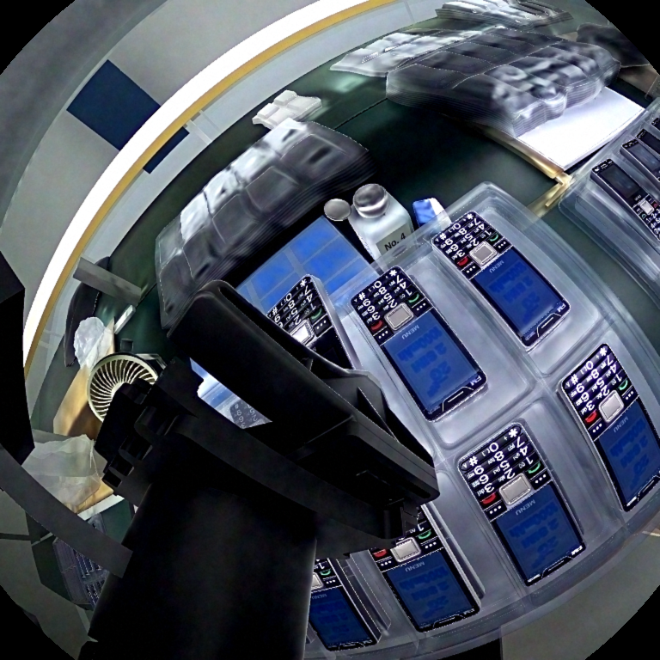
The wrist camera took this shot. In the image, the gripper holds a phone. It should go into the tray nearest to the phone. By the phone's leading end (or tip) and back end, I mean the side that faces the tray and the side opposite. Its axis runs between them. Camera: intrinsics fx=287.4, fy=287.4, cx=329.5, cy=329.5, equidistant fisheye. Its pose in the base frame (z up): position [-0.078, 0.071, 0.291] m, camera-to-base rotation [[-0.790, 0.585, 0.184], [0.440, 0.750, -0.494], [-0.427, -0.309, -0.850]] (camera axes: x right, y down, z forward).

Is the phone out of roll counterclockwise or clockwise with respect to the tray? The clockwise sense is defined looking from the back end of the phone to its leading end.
clockwise

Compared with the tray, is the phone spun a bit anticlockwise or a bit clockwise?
clockwise

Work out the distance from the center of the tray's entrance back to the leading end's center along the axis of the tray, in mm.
31 mm

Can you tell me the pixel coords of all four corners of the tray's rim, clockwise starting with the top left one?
(267, 356), (340, 300), (440, 458), (340, 511)

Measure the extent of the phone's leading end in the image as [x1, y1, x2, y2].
[278, 279, 392, 459]

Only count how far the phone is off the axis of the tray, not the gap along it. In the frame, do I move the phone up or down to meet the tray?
down

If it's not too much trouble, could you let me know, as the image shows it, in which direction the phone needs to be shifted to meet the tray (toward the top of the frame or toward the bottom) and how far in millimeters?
Toward the bottom of the frame, 22 mm

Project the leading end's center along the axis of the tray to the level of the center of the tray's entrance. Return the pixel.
(343, 372)

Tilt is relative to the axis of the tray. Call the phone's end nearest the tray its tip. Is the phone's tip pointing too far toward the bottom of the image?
No

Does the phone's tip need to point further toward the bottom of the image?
Yes

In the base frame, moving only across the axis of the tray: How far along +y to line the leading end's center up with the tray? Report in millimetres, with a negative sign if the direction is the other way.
19

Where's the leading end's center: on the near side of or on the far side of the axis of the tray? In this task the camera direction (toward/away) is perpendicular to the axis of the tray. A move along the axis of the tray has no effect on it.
far side

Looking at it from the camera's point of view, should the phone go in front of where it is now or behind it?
front

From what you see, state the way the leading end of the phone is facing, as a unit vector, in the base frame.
[-0.21, 0.08, -0.97]

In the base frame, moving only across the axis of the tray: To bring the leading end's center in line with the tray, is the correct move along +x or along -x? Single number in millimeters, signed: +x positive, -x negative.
13

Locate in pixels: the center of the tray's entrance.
(340, 402)

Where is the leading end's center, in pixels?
(324, 363)

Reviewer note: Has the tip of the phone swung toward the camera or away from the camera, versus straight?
The tip has swung 11° toward the camera.

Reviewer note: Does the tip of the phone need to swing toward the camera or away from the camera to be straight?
The tip needs to swing 11° away from the camera.

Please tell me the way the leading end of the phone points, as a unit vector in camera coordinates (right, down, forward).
[0.62, 0.24, 0.75]

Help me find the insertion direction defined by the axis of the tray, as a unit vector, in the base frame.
[0.00, 0.00, -1.00]

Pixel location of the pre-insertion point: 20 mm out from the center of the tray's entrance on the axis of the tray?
(329, 400)
